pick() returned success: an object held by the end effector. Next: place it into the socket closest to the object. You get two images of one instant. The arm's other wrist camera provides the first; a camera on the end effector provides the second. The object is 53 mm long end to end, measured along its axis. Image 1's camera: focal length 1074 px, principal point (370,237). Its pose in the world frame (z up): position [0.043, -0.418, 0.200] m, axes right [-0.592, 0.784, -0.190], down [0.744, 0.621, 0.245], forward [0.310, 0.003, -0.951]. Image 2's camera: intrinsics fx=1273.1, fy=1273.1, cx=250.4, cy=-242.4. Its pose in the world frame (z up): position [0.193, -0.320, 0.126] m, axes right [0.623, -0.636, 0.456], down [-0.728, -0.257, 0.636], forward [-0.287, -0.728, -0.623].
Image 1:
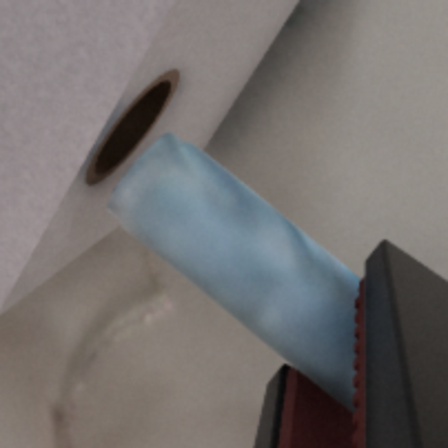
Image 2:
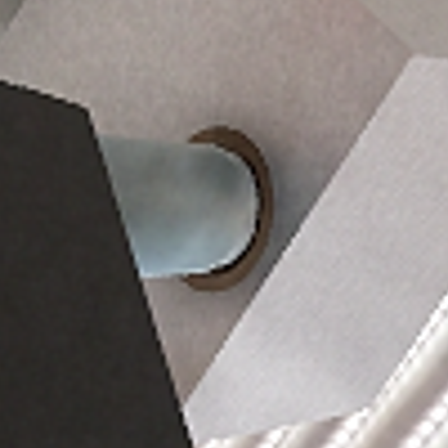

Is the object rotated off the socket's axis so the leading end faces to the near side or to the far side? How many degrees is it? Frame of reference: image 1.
near side, 0.5°
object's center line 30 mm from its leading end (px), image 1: (302,301)
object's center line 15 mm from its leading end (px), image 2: (135,206)
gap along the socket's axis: 0.4 cm
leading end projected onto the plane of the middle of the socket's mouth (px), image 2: (238,207)
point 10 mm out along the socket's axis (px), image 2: (161,208)

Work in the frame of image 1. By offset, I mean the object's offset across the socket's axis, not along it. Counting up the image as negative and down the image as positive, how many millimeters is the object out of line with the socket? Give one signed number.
+4 mm
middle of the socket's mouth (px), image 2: (213,208)
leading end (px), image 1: (136,168)
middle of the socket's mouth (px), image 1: (133,128)
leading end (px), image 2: (217,207)

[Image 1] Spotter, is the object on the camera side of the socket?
Yes

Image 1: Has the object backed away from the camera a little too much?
No
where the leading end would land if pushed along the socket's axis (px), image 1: (113,150)
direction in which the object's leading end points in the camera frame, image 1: [-0.78, -0.63, -0.01]

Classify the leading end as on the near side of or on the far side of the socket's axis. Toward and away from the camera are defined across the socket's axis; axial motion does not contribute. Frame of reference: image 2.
near side

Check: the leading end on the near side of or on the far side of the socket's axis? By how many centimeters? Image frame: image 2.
near side, 0.4 cm
